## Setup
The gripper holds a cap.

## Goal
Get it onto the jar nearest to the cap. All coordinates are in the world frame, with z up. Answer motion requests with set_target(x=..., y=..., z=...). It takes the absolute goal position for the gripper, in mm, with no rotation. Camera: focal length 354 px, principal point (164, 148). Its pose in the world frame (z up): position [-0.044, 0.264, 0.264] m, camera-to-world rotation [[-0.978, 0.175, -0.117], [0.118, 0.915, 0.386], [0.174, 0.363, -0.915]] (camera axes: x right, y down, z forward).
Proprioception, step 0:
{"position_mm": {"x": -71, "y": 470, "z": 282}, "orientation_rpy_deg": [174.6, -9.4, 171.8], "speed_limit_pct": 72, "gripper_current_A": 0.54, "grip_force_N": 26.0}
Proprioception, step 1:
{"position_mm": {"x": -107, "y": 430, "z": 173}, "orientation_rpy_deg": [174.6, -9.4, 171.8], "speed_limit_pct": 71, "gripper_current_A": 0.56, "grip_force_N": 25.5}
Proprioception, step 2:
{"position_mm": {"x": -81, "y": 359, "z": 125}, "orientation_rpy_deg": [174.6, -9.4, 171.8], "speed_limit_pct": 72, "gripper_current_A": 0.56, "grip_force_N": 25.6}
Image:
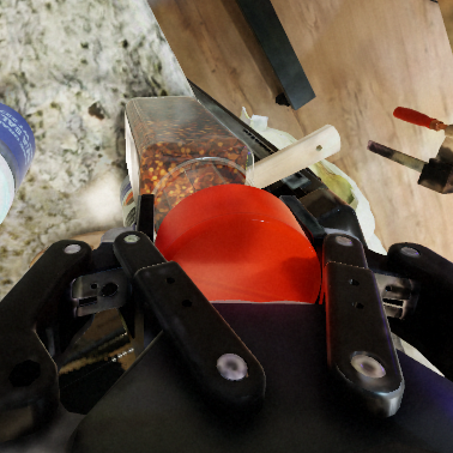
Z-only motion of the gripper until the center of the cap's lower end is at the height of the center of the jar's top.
set_target(x=-81, y=359, z=113)
